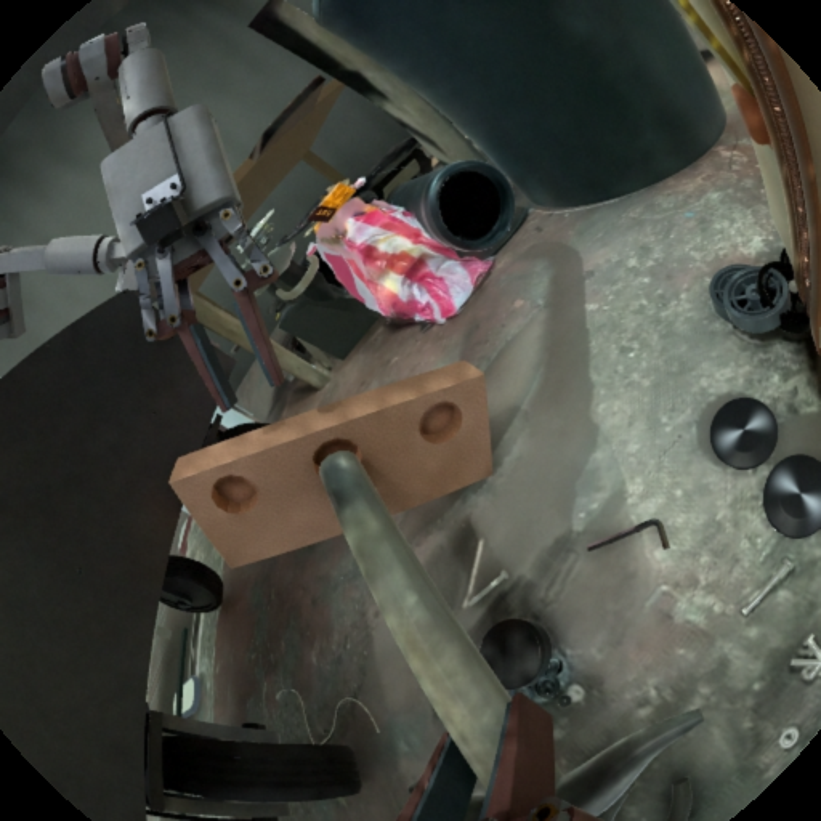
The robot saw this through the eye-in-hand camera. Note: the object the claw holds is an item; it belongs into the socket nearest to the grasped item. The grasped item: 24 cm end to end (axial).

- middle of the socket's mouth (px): (337,460)
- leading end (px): (338,465)
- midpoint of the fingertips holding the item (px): (495,730)
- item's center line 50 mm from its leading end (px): (365,524)
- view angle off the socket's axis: 34.0°
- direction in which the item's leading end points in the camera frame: [-0.43, -0.55, 0.72]
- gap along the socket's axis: 6 mm
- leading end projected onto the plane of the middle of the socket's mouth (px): (337,460)
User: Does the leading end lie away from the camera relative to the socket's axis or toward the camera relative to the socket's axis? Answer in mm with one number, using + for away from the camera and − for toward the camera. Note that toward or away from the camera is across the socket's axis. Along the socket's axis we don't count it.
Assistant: 0
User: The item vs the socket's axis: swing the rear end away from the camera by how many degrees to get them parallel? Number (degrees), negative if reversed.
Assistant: -10.6
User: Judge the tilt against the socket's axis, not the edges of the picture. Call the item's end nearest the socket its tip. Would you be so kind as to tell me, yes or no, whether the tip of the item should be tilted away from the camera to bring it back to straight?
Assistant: Yes
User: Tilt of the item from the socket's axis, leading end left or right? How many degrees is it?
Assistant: left, 5.0°
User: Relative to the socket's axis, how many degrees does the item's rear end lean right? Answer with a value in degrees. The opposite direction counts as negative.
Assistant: 5.0
